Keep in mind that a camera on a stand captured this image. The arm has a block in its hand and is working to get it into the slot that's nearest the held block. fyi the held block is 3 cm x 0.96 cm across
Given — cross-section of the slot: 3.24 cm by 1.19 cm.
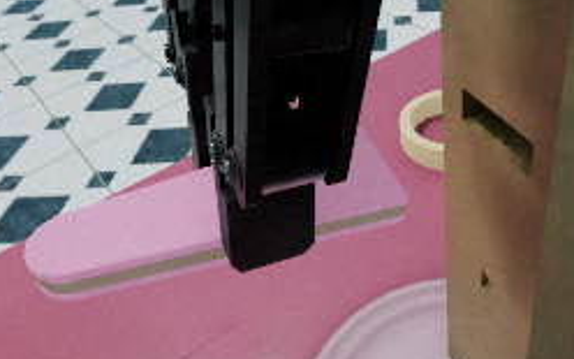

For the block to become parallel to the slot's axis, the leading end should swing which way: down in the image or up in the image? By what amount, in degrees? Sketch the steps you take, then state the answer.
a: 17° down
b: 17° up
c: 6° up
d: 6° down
Leading end at (379, 167)
50 mm back along its center line: (182, 222)
If it were straight, that would be at (189, 243)
The difference has a component of 21.5 px up in the image
At about 4.37 px/mm, that's 21.5 / 4.37 = 4.9 mm
Its back end leans asin(4.9 / 50) = 6° that way, so its leading end points down in the image
Answer: c
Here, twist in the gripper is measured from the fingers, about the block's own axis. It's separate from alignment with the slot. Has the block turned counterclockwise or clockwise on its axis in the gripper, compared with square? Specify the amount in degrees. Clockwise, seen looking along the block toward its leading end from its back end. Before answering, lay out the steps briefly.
Across its leading end, its midline runs from (355, 130) to (407, 209)
Square in the fingers, that would run from (355, 141) to (408, 198)
So it's rolled about 14° clockwise
Answer: 14° clockwise
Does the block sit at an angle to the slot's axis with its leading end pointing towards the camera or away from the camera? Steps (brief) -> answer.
If it were straight, the block would be seen about 73° from end-on
It's seen about 68° from end-on
Its back end leans 73 - 68 = 5° towards the camera, so its leading end points away from the camera
Answer: away
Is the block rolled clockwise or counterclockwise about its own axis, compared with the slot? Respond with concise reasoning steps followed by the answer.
Across its leading end, its midline runs from (355, 130) to (407, 209)
Matched to the slot, that would run from (355, 137) to (408, 202)
So it's rolled about 9° clockwise
Answer: clockwise
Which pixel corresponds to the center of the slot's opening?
(494, 130)
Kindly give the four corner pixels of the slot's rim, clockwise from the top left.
(461, 86), (534, 144), (530, 179), (461, 119)
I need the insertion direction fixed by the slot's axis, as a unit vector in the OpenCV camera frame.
[0.90, -0.33, 0.28]
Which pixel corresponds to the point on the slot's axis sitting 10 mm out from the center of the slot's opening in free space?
(464, 142)
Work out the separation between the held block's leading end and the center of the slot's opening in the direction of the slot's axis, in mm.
35.9
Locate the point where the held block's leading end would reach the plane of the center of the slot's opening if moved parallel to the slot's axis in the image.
(494, 121)
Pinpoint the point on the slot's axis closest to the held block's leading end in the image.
(380, 176)
